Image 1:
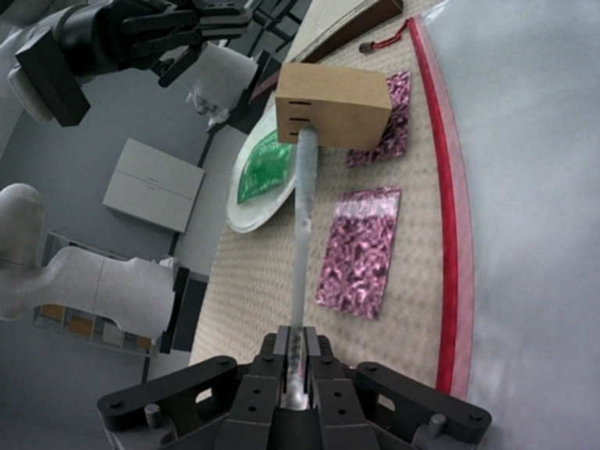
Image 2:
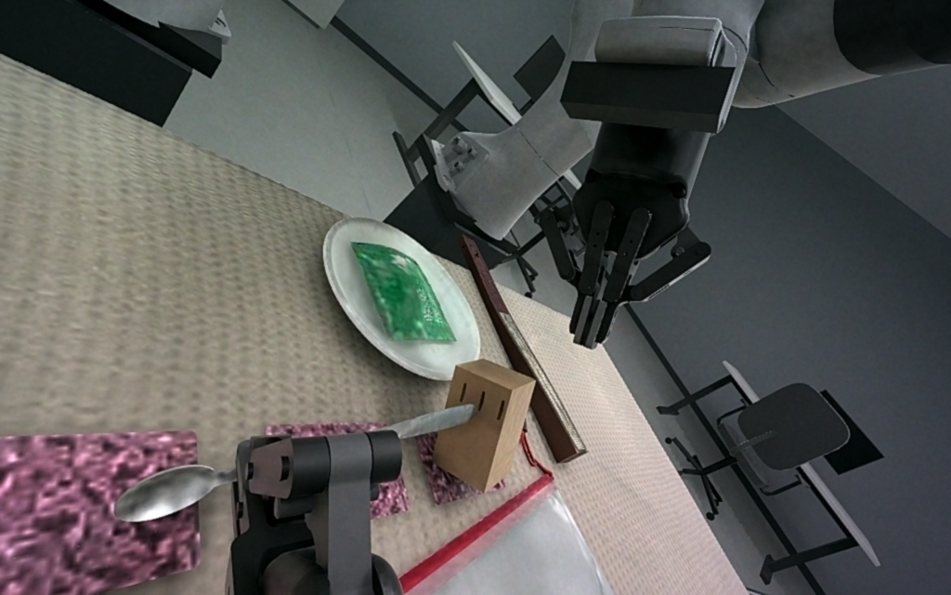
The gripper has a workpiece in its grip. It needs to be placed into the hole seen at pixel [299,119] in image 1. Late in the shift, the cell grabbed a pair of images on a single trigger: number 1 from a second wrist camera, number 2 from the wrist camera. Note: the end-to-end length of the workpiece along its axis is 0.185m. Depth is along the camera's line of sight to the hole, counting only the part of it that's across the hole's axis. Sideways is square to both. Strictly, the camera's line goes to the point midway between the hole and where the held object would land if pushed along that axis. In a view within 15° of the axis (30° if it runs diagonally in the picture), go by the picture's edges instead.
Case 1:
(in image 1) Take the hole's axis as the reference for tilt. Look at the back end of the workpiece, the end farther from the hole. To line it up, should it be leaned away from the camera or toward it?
Toward it
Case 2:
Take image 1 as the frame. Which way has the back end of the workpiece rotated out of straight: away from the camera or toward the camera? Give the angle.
Away from the camera, 10.3°
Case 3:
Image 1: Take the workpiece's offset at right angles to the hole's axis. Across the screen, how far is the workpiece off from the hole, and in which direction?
6.6 mm to the right
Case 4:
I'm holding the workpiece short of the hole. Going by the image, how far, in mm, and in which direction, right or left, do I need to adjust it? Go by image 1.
6.6 mm, left
